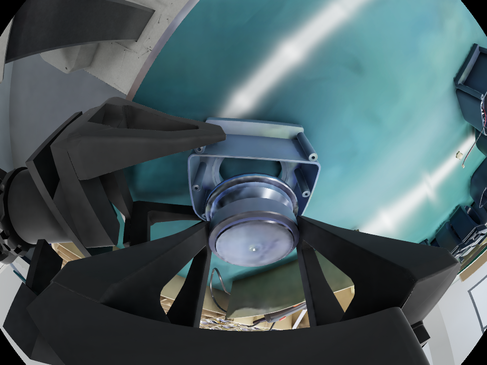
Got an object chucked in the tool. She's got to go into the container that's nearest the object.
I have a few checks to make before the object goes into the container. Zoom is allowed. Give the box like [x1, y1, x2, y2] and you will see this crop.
[140, 80, 380, 320]
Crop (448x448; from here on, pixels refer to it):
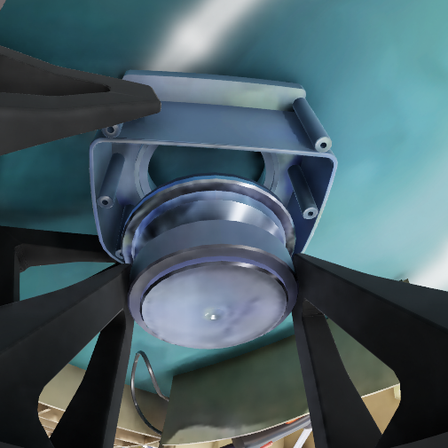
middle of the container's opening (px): [209, 219]
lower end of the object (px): [208, 244]
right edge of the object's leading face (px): [291, 237]
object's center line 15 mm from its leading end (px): [212, 281]
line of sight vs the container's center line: 42°
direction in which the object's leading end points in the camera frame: [-0.03, -0.58, 0.81]
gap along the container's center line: 14.4 mm
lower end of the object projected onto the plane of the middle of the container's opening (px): [207, 213]
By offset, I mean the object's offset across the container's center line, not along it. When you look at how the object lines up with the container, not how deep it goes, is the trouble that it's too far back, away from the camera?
No
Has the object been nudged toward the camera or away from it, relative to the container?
Toward it
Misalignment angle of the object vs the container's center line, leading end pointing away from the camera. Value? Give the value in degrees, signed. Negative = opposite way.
2
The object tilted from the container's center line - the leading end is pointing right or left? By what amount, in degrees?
2° left
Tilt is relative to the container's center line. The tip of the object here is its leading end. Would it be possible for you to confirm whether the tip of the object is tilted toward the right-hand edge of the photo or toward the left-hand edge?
It is tilted toward the left-hand edge.
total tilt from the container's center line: 3°
